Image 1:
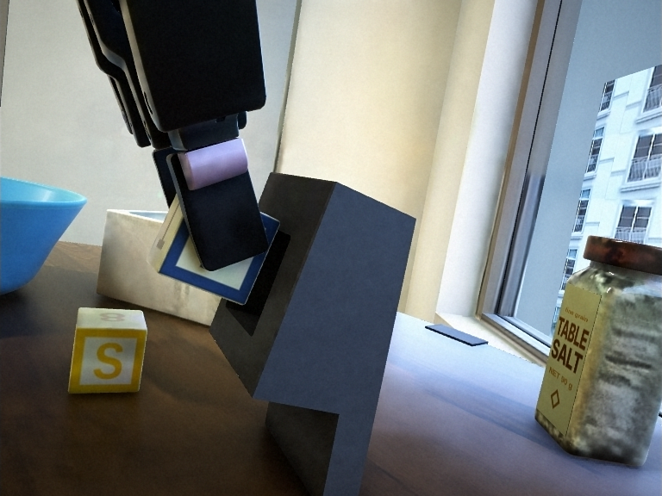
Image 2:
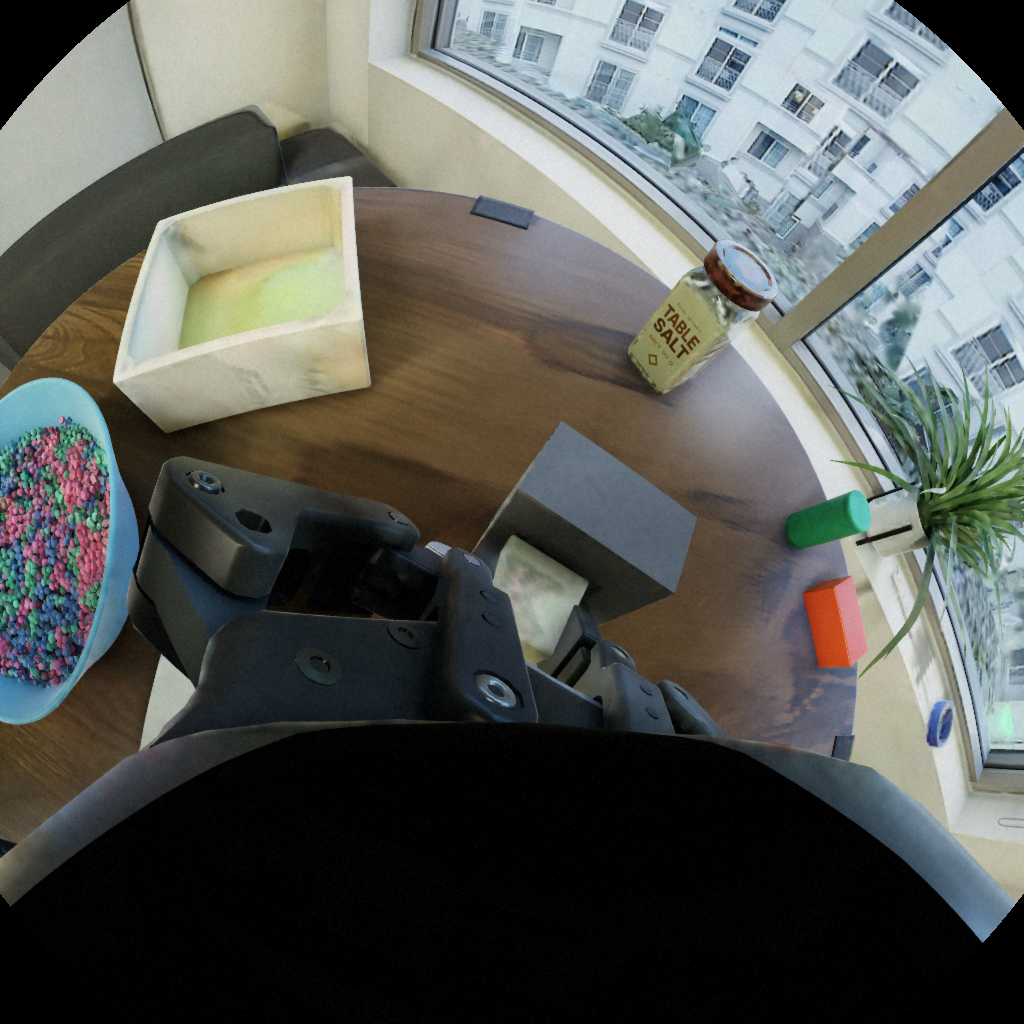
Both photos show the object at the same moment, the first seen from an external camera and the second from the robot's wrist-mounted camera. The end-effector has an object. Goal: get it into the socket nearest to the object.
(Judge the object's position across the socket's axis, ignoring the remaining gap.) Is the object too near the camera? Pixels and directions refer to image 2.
Yes
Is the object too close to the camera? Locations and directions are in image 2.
Yes.
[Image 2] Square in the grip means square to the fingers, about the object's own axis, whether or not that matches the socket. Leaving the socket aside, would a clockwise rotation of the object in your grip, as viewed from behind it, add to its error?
No
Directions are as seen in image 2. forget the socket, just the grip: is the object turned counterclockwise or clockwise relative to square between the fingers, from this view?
counterclockwise
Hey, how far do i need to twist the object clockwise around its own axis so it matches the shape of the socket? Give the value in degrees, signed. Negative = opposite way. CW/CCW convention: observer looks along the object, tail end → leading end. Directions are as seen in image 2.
5
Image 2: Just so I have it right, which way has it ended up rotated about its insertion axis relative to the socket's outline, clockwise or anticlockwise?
Anticlockwise
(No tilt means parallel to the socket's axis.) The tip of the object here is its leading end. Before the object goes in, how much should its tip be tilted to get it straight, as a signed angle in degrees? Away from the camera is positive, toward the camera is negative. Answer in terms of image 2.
-4°
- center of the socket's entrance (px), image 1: (255, 274)
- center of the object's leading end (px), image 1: (250, 258)
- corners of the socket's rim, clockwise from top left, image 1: (258, 220), (291, 236), (251, 338), (224, 306)
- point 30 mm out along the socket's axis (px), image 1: (172, 248)
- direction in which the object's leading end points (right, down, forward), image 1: [0.80, 0.39, 0.46]
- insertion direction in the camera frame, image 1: [0.82, 0.31, 0.48]
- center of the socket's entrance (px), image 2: (541, 576)
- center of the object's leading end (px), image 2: (536, 575)
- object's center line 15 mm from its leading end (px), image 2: (517, 609)
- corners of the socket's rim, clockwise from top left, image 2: (517, 531), (604, 588), (560, 611), (487, 565)
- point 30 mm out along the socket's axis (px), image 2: (503, 646)
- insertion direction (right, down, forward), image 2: [0.45, -0.72, 0.52]
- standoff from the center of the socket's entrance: 0.0030 m
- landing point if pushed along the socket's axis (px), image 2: (540, 568)
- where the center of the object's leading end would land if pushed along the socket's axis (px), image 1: (257, 260)
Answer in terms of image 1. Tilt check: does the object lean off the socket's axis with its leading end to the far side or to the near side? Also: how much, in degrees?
near side, 1°
